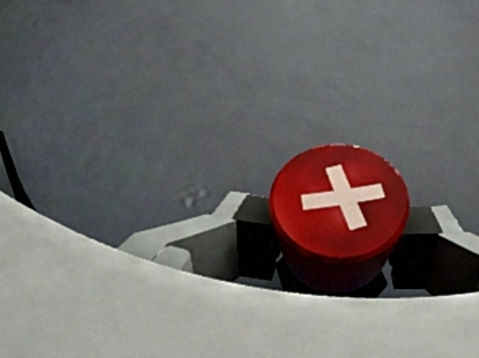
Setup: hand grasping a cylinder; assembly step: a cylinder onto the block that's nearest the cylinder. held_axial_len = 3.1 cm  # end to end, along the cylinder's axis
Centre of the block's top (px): (331, 275)
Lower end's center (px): (335, 244)
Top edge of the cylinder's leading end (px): (335, 200)
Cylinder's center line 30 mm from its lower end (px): (340, 197)
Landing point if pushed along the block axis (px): (335, 246)
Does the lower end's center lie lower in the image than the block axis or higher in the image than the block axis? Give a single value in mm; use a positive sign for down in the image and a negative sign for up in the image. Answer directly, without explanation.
-9.1
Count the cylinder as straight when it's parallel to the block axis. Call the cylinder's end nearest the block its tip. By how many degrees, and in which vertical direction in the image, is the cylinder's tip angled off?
5° down
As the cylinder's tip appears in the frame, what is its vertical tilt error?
Tip tilted down
